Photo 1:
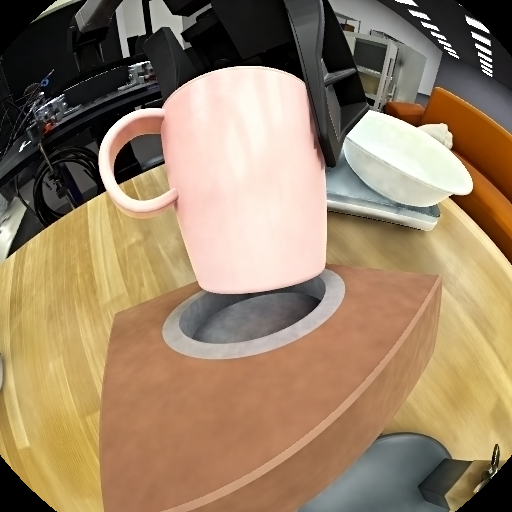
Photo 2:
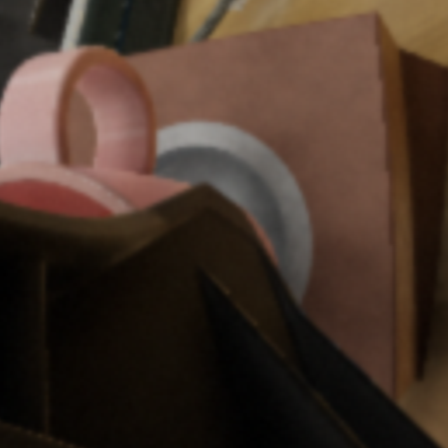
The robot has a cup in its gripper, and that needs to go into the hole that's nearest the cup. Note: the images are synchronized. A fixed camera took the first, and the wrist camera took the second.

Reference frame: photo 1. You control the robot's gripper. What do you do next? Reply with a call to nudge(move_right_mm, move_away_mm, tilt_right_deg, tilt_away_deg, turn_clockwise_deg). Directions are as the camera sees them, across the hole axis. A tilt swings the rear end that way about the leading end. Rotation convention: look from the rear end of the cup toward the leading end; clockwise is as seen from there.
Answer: nudge(-6.5, -6.4, -6, -6, 0)
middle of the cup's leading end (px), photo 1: (262, 276)
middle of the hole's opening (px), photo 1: (250, 298)
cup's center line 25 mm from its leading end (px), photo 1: (252, 211)
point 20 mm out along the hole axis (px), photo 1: (234, 245)
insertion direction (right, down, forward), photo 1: [0.25, 0.94, 0.21]
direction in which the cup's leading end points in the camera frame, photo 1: [0.15, 0.98, 0.10]
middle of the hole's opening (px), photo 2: (189, 248)
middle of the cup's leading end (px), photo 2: (191, 282)
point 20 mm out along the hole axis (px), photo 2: (151, 246)
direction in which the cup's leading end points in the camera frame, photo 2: [0.45, -0.06, 0.89]
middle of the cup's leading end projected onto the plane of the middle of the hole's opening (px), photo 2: (200, 281)
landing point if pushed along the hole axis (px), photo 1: (265, 287)
